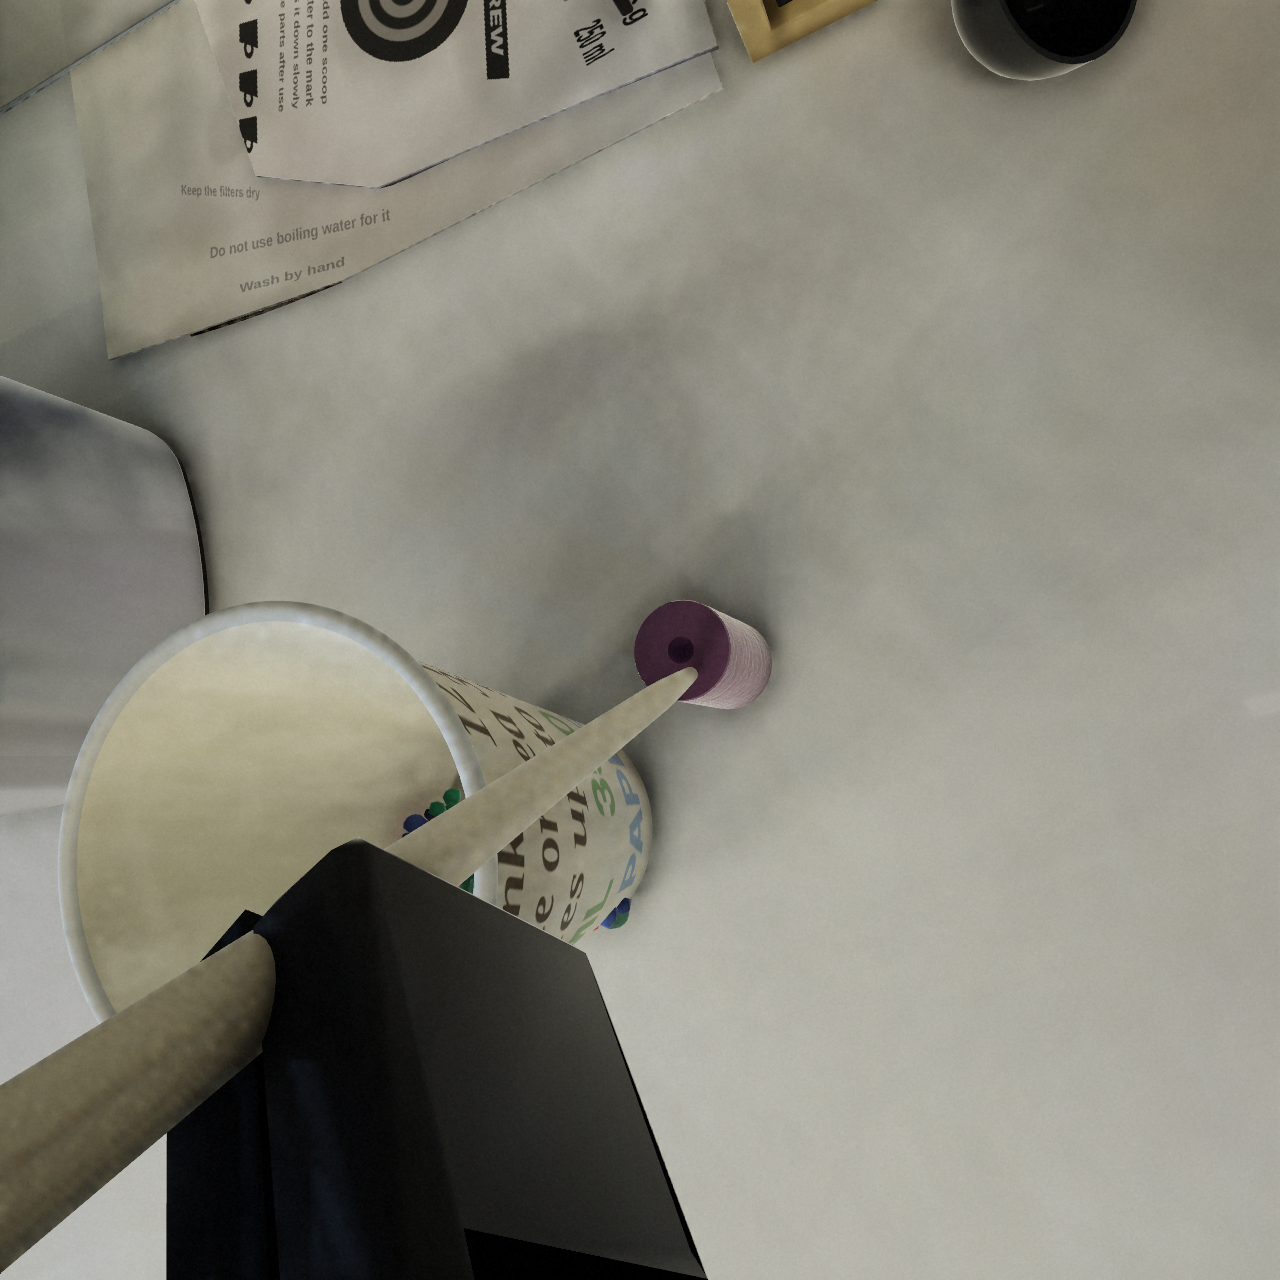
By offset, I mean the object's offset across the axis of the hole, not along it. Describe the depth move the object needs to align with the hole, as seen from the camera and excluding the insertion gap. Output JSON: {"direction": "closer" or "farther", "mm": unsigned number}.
{"direction": "farther", "mm": 5}
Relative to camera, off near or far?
Near
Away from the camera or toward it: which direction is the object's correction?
Away from the camera.
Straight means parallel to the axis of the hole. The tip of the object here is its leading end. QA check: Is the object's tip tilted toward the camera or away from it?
The tip is tilted 13° away from the camera.
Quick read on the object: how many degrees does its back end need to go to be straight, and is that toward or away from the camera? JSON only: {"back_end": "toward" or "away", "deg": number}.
{"back_end": "away", "deg": 13}
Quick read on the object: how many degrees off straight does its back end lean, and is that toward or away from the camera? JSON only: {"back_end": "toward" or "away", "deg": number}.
{"back_end": "toward", "deg": 13}
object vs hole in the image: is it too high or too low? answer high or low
low
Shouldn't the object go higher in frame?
Yes
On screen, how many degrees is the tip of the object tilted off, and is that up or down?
6°, up
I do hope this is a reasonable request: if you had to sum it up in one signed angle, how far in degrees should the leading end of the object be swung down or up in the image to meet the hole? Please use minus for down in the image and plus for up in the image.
-6°
